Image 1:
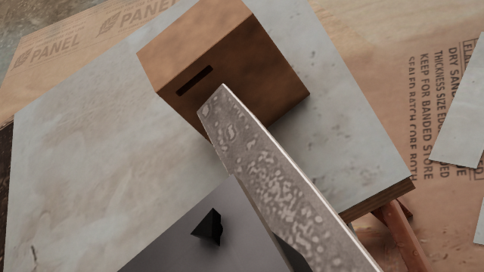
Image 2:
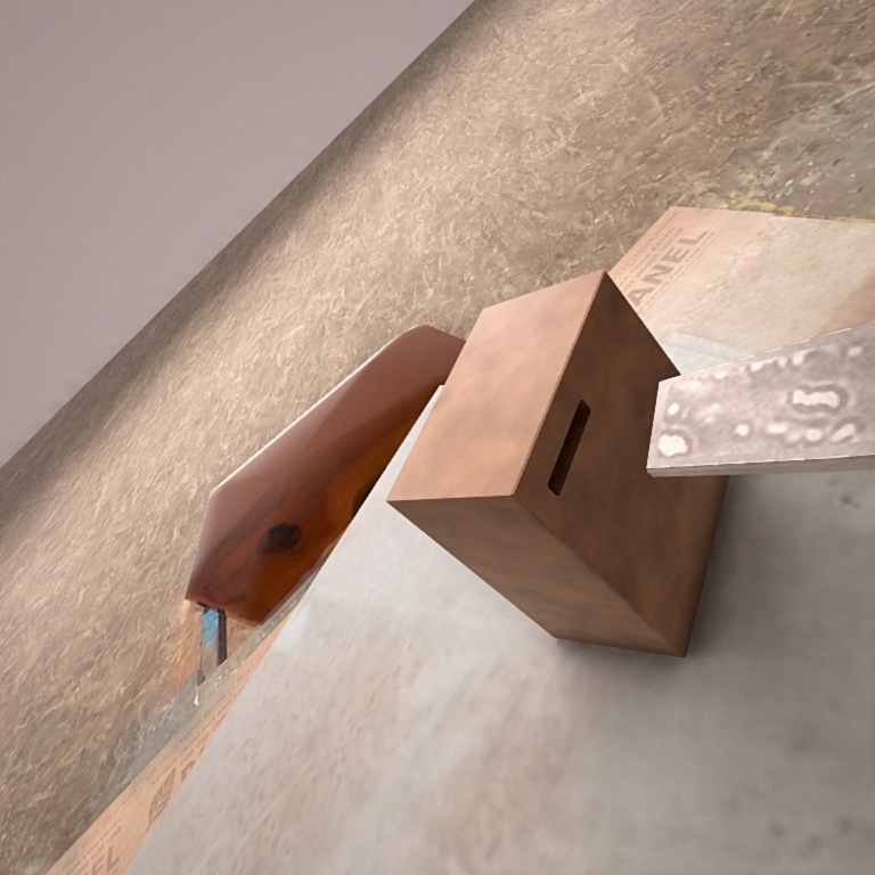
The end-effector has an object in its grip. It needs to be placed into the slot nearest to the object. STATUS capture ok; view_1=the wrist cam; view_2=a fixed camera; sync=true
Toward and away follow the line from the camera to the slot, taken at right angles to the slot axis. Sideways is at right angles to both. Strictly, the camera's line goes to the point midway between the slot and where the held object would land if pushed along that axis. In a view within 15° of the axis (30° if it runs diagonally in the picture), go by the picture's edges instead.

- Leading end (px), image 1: (211, 99)
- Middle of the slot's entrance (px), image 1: (194, 80)
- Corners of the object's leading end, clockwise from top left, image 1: (222, 82), (226, 85), (200, 115), (195, 112)
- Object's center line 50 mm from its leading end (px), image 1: (255, 162)
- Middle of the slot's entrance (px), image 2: (570, 446)
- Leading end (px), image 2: (657, 427)
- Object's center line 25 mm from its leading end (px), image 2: (797, 404)
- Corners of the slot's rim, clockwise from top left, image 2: (581, 397), (591, 409), (558, 498), (546, 486)
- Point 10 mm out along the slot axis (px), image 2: (611, 441)
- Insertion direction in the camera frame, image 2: [-0.66, 0.10, 0.74]
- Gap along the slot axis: 19.1 mm
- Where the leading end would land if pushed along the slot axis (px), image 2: (574, 437)
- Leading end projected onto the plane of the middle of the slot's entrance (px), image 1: (198, 78)

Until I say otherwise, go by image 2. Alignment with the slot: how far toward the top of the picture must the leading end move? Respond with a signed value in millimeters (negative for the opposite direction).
-1.7

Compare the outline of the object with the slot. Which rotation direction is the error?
Counterclockwise

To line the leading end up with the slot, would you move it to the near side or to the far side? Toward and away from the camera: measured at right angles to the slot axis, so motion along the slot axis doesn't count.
Near side

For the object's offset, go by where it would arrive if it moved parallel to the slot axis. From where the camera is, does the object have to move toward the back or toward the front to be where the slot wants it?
front

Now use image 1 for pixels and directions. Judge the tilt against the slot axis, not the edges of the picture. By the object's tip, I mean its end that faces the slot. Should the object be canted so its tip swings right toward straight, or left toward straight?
Right

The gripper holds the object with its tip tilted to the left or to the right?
The tip is tilted to the left.
